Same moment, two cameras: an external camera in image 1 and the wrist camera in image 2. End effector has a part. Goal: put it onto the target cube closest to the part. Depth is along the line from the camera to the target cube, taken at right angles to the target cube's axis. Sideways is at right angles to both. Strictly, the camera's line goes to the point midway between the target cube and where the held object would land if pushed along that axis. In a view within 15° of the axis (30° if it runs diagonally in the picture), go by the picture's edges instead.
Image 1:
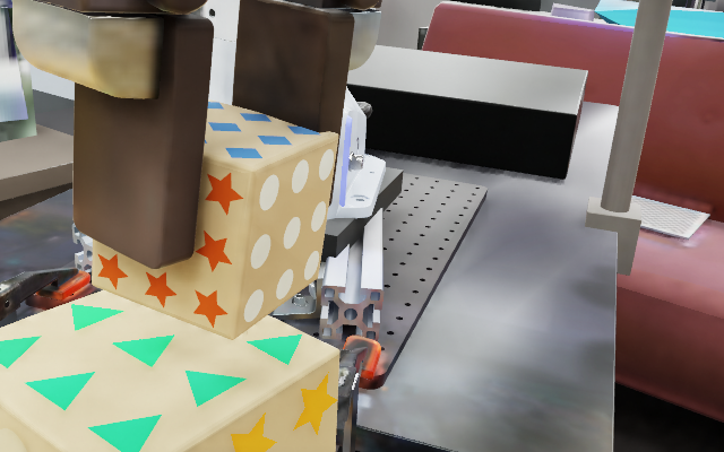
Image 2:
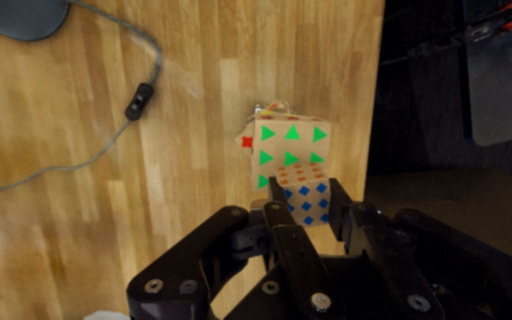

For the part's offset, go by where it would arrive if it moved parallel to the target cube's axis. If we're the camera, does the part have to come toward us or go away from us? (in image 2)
toward us
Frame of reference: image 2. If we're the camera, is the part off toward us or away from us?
away from us
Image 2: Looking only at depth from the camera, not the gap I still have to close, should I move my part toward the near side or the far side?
Toward the near side.
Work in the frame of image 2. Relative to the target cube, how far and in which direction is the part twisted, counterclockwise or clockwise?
It's twisted 12.4° counterclockwise.
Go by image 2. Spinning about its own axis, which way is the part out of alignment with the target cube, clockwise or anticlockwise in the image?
It's out anticlockwise.
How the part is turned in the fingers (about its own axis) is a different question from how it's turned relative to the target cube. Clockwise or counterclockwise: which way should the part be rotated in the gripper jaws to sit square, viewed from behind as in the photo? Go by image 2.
Clockwise
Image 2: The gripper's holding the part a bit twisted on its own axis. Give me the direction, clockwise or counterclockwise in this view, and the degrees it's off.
Counterclockwise, 11.0°
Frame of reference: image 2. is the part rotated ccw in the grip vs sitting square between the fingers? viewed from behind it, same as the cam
yes
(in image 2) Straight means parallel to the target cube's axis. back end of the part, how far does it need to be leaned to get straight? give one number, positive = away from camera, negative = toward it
-4.4°
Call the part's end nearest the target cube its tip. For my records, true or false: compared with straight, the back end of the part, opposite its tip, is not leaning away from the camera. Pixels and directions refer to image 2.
False
